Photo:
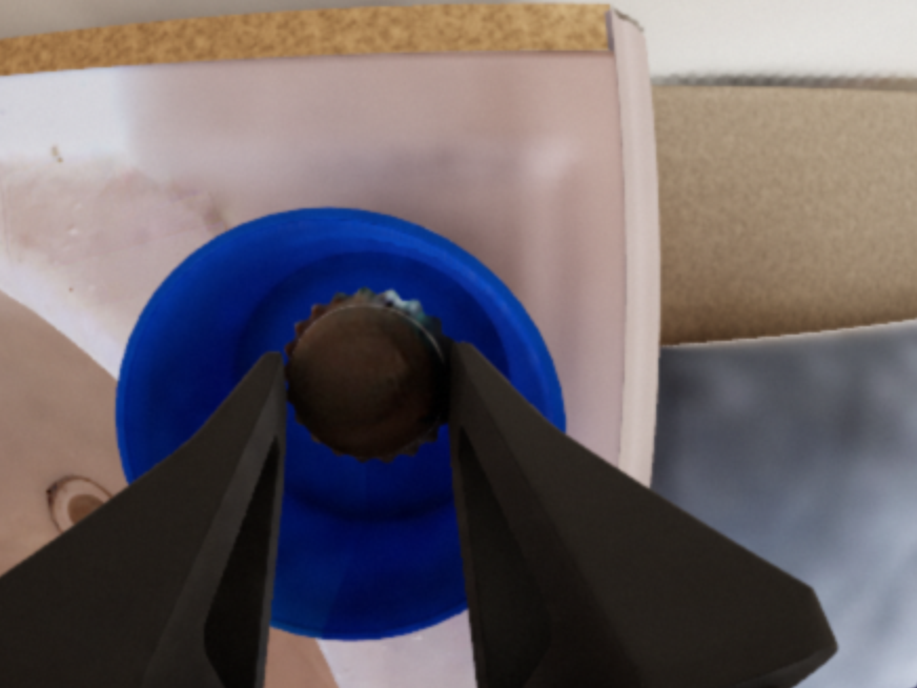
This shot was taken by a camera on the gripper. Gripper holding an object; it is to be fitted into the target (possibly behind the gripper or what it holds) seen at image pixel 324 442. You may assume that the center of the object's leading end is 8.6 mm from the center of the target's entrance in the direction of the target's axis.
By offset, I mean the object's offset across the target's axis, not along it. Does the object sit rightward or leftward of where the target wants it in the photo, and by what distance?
Rightward, 10.4 mm

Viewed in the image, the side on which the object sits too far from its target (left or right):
Right

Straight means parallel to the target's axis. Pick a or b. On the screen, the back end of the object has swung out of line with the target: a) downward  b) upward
a

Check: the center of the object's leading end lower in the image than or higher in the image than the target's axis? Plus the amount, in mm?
15.2 mm higher

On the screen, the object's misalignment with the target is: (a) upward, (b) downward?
(a) upward

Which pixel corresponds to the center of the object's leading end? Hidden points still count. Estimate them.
[369, 378]

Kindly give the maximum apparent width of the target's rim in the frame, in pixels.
435

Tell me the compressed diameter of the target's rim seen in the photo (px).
406

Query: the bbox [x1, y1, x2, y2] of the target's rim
[123, 219, 553, 631]

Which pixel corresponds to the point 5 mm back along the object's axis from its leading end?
[365, 384]

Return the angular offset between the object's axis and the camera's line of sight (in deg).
17

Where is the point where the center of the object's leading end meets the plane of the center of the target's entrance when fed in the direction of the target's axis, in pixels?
[376, 371]
